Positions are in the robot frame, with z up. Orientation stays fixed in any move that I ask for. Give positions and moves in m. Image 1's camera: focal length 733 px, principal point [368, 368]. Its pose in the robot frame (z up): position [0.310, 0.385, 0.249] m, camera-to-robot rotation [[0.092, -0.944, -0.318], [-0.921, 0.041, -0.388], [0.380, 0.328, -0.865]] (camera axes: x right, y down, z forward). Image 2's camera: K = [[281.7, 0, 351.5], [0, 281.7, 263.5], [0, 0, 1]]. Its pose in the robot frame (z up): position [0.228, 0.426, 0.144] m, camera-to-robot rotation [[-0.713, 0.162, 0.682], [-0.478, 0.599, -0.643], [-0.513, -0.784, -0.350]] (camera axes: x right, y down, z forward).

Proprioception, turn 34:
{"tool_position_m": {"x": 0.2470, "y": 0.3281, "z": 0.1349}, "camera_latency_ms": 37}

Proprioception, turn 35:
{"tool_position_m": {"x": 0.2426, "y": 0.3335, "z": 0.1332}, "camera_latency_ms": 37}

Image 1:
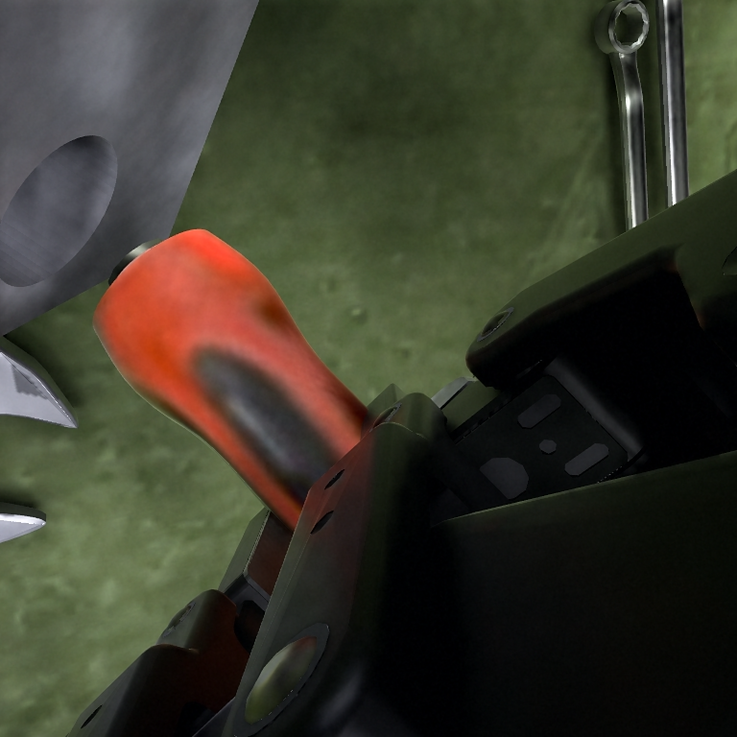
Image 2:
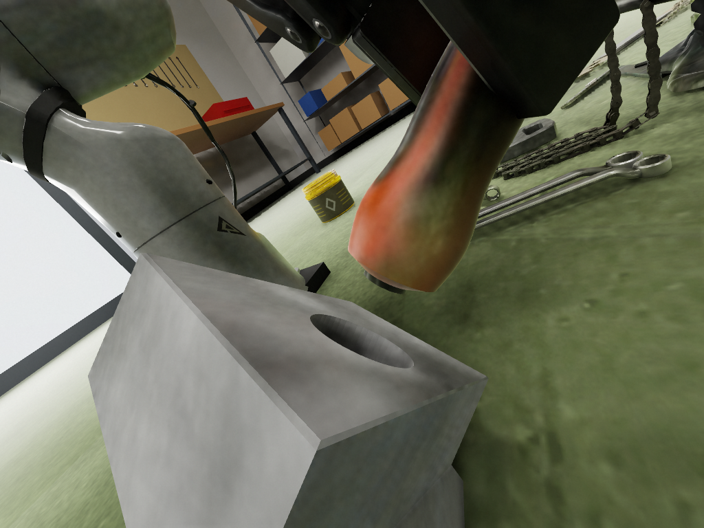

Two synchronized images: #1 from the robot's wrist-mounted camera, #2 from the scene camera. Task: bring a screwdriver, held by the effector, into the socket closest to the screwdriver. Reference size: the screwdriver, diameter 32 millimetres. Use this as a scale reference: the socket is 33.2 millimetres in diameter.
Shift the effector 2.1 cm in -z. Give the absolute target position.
{"x": 0.2426, "y": 0.3335, "z": 0.1122}
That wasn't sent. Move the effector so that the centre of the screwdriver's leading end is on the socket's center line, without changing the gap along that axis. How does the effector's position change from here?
{"x": -0.0002, "y": -0.0001, "z": -0.0003}
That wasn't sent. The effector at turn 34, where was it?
{"x": 0.2470, "y": 0.3281, "z": 0.1349}
